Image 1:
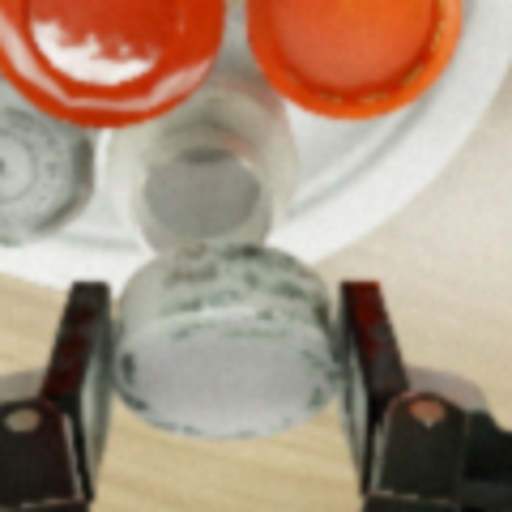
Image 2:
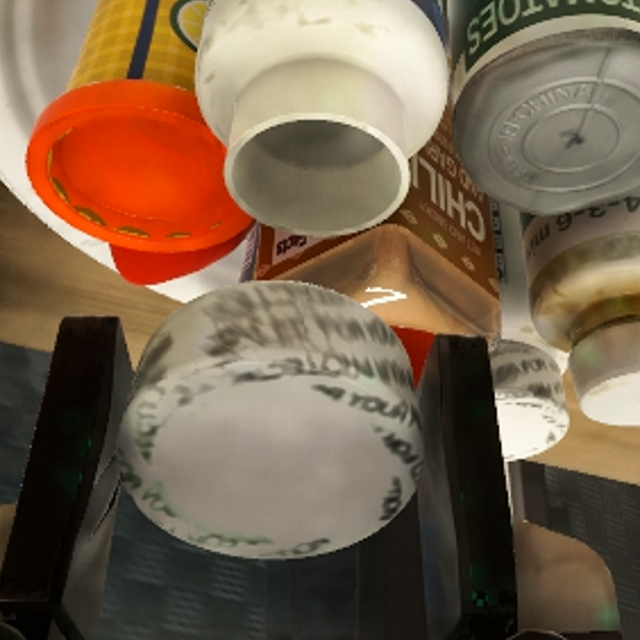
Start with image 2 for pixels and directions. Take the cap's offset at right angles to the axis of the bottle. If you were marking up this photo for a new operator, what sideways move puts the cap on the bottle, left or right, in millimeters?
Right, 4.2 mm
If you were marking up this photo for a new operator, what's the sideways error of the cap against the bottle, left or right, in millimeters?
Left, 4.2 mm
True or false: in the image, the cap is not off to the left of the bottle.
False
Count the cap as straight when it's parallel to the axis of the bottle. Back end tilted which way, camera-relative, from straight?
Toward the camera.
